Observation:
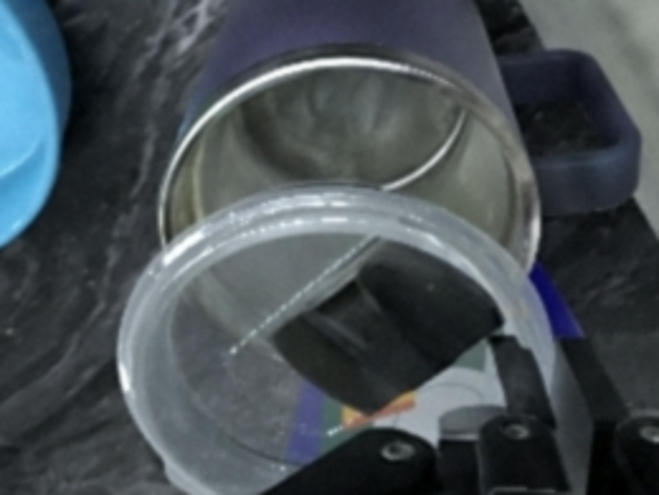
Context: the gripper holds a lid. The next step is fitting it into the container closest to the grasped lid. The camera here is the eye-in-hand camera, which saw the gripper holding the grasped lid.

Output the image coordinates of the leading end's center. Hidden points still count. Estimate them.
[338, 338]

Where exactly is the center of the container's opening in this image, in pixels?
[348, 242]

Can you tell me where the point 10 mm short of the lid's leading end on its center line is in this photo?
[337, 368]

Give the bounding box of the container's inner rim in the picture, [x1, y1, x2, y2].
[172, 73, 526, 372]

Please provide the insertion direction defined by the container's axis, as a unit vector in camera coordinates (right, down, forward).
[0.01, -0.62, 0.78]

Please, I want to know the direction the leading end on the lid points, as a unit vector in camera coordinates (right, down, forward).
[0.01, -0.60, 0.80]

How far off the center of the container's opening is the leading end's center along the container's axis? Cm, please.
2.50 cm

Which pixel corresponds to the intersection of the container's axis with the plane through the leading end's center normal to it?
[346, 307]

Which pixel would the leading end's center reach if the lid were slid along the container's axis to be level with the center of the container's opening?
[340, 272]

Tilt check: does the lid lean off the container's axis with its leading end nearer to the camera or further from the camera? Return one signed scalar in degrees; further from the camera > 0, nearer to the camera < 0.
2

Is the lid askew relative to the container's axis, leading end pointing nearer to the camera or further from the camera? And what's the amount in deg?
2 degrees further

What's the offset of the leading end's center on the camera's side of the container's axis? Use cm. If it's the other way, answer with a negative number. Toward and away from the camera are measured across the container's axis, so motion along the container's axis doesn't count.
-0.88

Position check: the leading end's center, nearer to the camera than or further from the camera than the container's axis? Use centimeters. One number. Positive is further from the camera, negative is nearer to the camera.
0.88

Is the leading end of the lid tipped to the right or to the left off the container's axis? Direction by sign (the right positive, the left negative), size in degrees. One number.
0
